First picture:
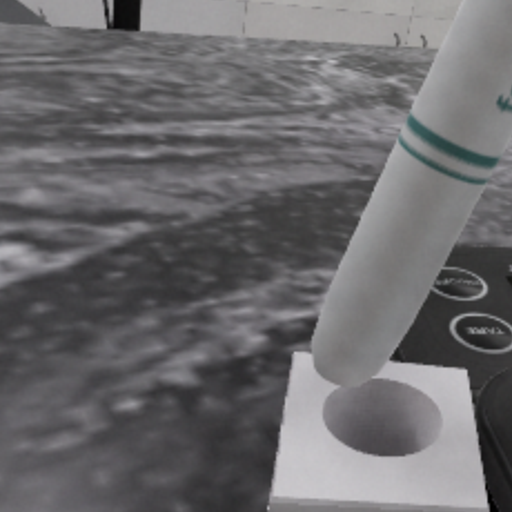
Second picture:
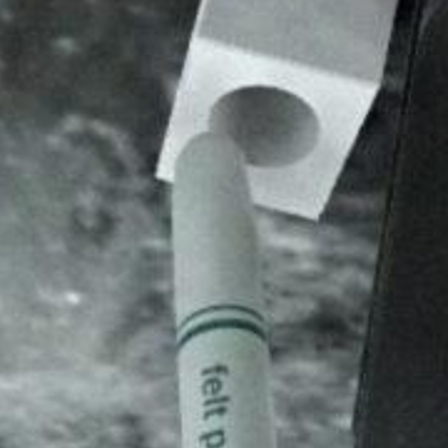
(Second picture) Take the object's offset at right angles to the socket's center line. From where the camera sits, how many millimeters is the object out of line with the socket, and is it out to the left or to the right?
6.5 mm, to the left

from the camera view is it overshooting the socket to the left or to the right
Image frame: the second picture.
to the left

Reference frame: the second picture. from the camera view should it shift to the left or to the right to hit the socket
to the right

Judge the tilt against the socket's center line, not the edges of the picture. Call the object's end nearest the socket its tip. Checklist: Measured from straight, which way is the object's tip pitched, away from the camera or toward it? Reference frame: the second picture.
The tip is pitched 3° away from the camera.

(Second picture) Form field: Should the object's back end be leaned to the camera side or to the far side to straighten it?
The back end should be leaned 3° to the far side.

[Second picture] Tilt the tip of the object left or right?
Right
